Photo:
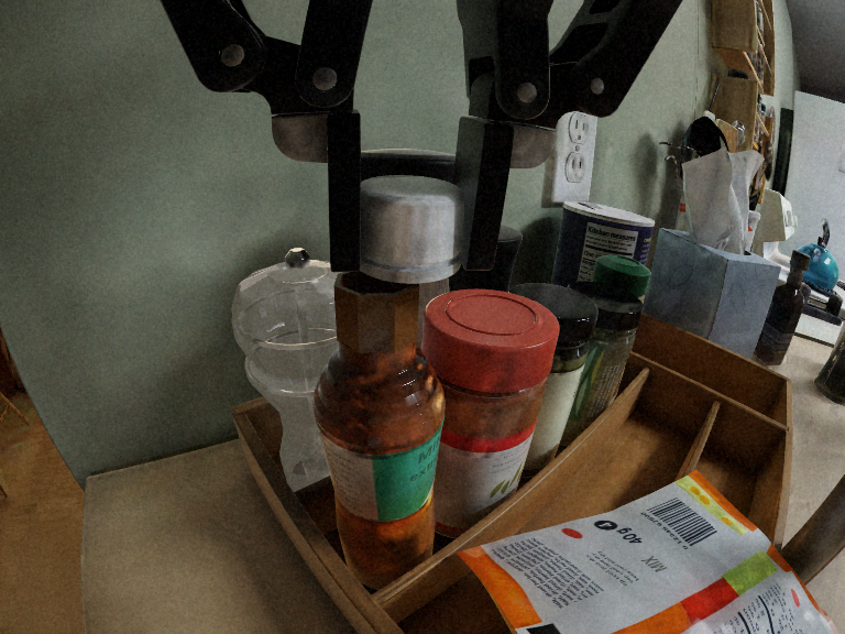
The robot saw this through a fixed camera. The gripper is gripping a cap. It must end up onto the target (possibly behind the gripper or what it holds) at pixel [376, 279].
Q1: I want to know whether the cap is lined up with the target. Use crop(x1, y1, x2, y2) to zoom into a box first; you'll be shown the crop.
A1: crop(290, 130, 520, 360)
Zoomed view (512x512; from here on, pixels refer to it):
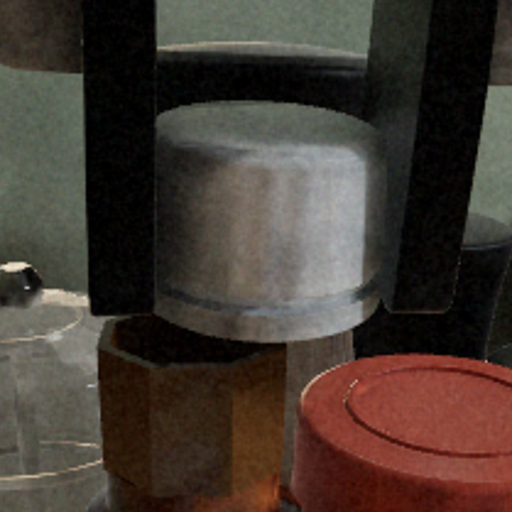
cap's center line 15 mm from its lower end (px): (266, 167)
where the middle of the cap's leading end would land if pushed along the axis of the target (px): (256, 332)
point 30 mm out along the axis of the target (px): (195, 85)

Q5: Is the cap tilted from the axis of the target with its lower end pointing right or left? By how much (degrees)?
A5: 1 degree left
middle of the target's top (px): (192, 333)
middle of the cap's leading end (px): (258, 286)
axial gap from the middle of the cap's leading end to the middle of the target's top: 6.0 mm
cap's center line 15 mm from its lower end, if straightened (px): (262, 163)

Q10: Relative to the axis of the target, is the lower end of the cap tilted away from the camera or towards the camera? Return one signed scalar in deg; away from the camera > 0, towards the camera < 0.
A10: 7

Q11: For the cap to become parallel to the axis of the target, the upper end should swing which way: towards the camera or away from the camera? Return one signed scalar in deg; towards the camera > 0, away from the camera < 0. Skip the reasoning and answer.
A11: -7
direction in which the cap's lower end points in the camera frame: [-0.08, 0.84, 0.54]
